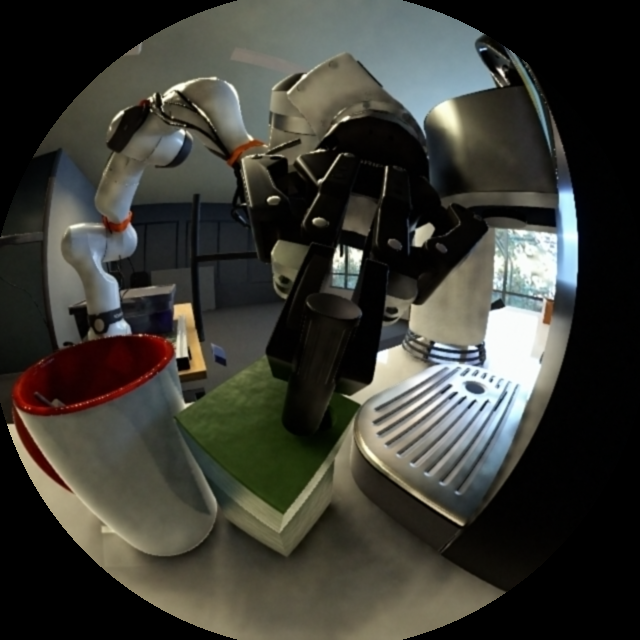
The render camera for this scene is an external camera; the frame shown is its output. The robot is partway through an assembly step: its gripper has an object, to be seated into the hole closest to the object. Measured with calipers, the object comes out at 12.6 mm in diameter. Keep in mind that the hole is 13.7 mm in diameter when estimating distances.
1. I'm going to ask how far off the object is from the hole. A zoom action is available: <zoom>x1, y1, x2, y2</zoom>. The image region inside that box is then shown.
<zoom>190, 300, 380, 490</zoom>
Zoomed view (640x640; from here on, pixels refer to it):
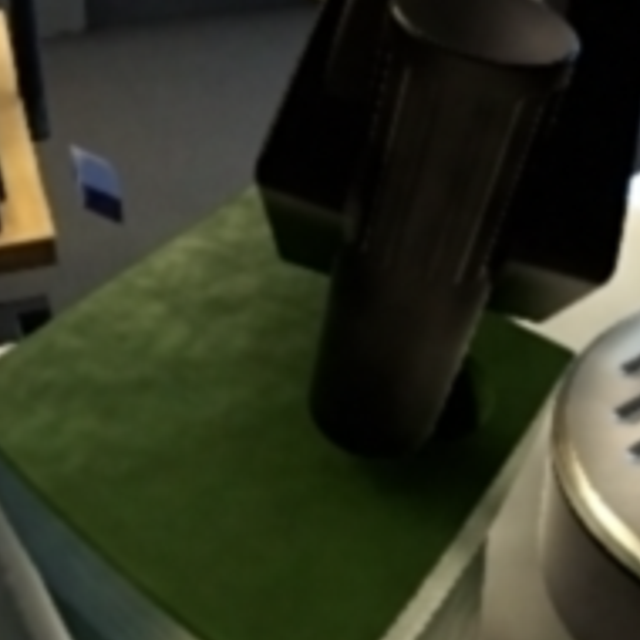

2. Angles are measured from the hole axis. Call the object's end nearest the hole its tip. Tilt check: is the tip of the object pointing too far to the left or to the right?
left

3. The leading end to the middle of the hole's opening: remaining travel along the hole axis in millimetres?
3 mm

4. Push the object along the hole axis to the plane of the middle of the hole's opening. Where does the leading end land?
(368, 423)

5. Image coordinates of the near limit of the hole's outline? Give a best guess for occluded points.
(419, 440)

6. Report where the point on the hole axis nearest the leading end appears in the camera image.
(435, 369)

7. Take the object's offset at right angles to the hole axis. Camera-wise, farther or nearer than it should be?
Nearer

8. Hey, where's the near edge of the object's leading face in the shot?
(357, 457)

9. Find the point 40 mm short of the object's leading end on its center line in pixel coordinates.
(478, 43)

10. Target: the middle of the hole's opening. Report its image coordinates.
(430, 388)

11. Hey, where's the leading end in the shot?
(372, 405)

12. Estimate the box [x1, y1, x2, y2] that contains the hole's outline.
[365, 340, 494, 441]
